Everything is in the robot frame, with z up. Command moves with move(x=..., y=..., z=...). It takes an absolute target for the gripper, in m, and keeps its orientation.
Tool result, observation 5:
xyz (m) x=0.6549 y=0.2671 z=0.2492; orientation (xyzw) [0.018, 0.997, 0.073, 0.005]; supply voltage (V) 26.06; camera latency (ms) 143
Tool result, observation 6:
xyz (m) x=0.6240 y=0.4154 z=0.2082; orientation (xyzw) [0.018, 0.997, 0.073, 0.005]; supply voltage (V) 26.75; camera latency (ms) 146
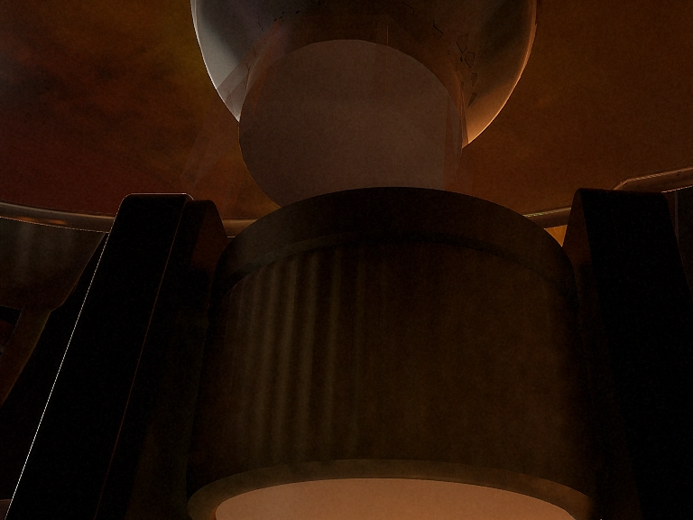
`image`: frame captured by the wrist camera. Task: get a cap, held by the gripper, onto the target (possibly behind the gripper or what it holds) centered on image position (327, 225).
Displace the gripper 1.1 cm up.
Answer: move(x=0.6240, y=0.4154, z=0.2192)

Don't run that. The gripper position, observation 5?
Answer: x=0.6549 y=0.2671 z=0.2492
